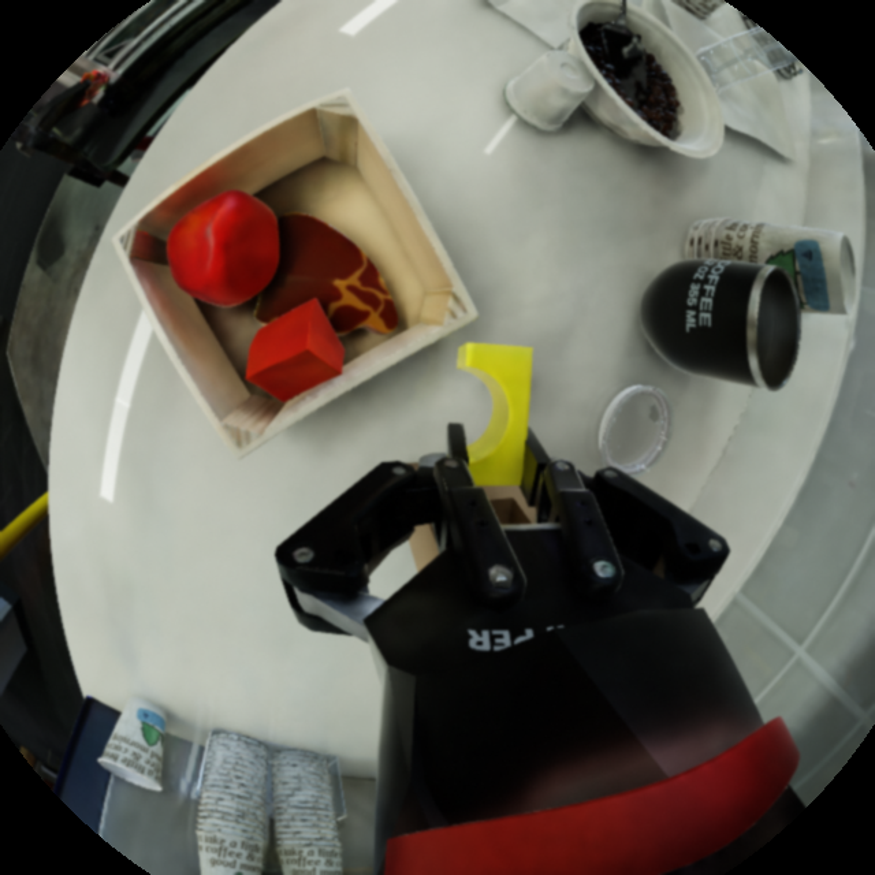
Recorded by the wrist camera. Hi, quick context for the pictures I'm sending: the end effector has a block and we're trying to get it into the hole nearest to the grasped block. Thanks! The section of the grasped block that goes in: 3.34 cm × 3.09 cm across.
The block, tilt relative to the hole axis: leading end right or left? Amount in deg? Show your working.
Leading end at [486, 476]
50 mm back along its center line: [494, 371]
If it were straight, that would be at [496, 373]
The difference has a component of 3.0 px left
At about 2.2 px/mm, that's 3.0 / 2.2 = 1.4 mm
Its back end leans asin(1.4 / 50) = 2° that way, so its leading end points right
=> Right, 2°

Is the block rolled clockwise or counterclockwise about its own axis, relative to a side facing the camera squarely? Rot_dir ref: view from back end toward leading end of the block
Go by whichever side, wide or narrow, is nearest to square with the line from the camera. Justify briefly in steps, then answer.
Across its leading end, its midline runs from [455, 475] to [517, 477]
Square to the camera, that would run from [455, 474] to [518, 479]
So it's rolled about 12° counterclockwise
=> Counterclockwise

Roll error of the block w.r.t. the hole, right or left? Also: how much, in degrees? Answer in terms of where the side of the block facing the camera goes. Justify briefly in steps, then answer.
Across its leading end, its midline runs from [455, 475] to [517, 477]
Matched to the hole, that would run from [456, 477] to [515, 475]
So it's rolled about 11° left
=> Left, 11°

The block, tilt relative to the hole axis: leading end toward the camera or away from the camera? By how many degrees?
Toward, 10°
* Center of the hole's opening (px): [498, 515]
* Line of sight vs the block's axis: 75°
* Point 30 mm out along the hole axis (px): [505, 462]
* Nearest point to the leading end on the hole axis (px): [503, 476]
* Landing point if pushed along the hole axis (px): [482, 516]
